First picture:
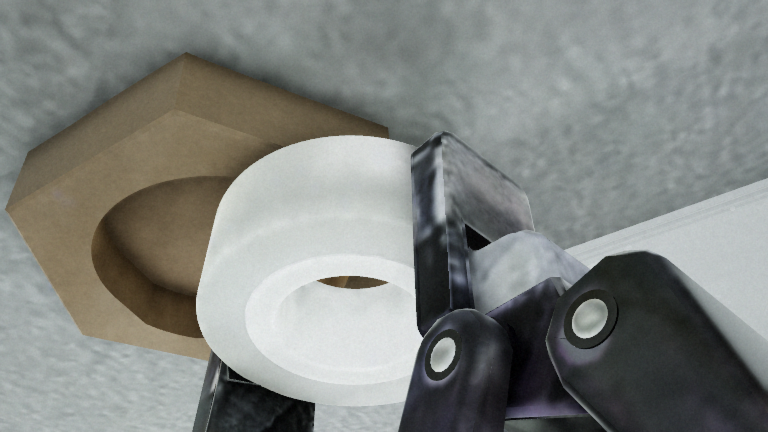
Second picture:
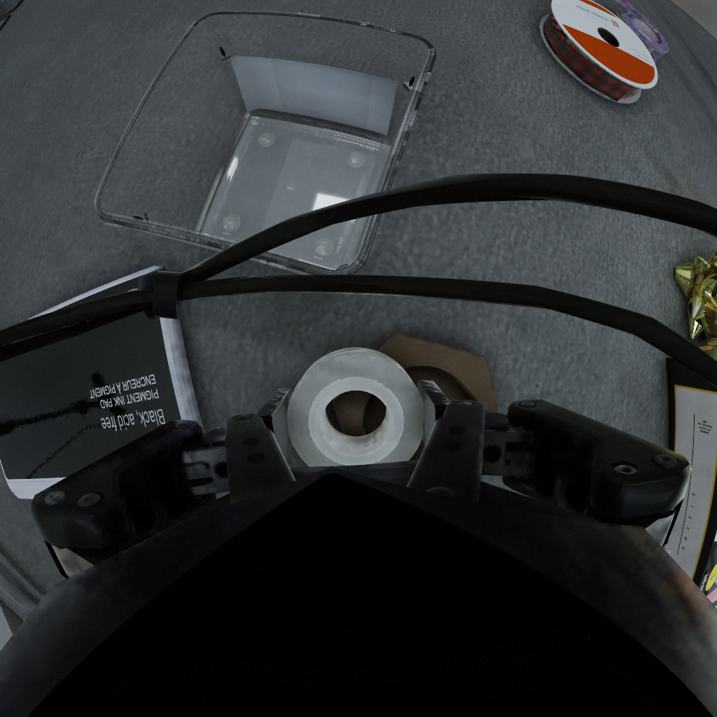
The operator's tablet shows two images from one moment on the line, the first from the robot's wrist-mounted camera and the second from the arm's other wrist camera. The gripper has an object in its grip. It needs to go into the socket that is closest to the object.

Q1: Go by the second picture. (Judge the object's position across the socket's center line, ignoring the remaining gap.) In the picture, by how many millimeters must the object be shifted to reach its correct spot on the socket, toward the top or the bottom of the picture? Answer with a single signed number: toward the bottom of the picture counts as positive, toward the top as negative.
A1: +9 mm
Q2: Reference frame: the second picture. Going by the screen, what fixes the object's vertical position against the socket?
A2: Bring it lower
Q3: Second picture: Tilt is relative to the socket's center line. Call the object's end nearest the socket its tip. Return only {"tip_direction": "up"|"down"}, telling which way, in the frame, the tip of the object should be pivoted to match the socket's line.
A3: {"tip_direction": "down"}
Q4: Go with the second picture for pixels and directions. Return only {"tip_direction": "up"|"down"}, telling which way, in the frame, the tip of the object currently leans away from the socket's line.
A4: {"tip_direction": "up"}
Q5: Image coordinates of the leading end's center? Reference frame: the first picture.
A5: (351, 247)
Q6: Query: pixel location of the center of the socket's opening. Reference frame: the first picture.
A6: (222, 268)
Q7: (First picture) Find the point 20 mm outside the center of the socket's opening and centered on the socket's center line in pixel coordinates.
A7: (213, 348)
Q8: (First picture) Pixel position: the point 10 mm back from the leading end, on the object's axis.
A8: (349, 286)
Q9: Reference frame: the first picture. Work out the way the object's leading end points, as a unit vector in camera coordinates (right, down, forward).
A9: [0.00, -0.69, 0.72]
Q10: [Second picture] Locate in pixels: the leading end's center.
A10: (358, 408)
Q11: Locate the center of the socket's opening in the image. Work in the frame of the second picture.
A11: (422, 423)
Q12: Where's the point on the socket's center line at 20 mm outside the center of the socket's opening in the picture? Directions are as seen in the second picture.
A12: (432, 435)
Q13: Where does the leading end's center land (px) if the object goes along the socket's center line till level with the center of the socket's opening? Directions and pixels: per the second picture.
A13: (358, 404)
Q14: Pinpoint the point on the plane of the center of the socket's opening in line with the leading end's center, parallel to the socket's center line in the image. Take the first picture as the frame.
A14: (349, 216)
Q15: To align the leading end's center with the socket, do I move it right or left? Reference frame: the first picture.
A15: left
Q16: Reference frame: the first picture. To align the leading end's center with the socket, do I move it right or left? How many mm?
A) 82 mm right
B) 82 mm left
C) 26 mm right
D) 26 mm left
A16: D
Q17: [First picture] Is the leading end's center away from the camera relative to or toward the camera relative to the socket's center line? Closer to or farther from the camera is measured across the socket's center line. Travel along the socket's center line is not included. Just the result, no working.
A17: toward
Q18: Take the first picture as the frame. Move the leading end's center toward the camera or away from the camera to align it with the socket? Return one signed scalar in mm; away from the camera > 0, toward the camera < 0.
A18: 18
